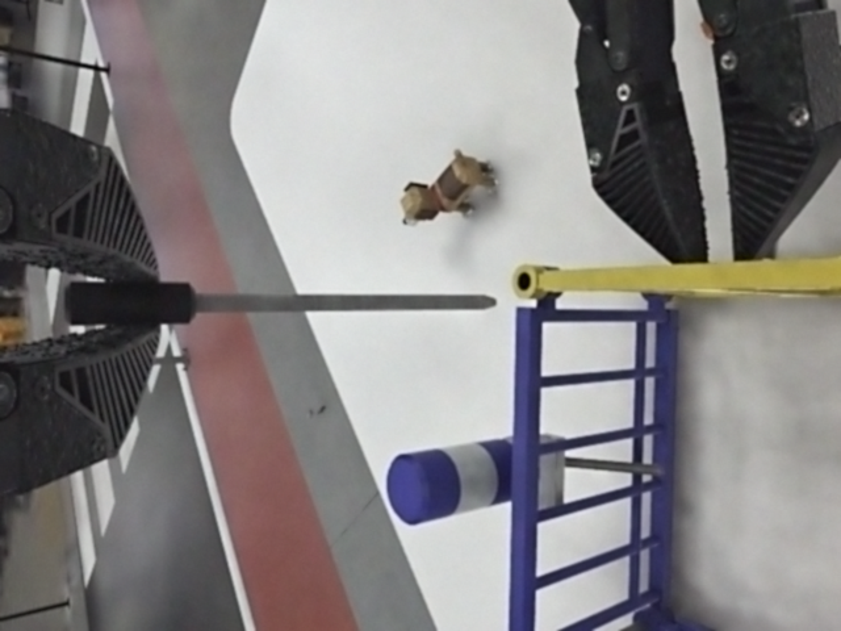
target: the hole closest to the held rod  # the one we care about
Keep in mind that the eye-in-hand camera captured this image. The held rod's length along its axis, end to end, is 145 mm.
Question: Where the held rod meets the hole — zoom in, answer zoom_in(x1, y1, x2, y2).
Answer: zoom_in(410, 220, 560, 370)
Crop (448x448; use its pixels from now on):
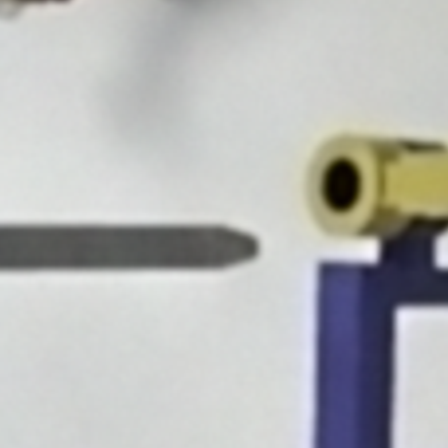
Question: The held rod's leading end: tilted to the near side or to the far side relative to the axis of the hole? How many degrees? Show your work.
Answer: If it were straight, the held rod would be seen about 46° from end-on
It's seen about 57° from end-on
Its back end leans 57 - 46 = 11° to the far side, so its leading end points to the near side
So: 11 degrees to the near side
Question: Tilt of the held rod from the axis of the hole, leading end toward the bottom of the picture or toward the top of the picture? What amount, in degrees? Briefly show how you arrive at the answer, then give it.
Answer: Leading end at (253, 247)
30 mm back along its center line: (44, 247)
If it were straight, that would be at (71, 243)
The difference has a component of 6.0 px toward the bottom of the picture
At about 8.3 px/mm, that's 6.0 / 8.3 = 0.7 mm
Its back end leans asin(0.7 / 30) = 1° that way, so its leading end points toward the top of the picture
So: 1 degree up
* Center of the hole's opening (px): (341, 185)
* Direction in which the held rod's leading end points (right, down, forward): [0.90, -0.01, 0.44]
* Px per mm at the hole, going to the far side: 5.5
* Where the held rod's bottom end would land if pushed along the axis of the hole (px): (339, 248)
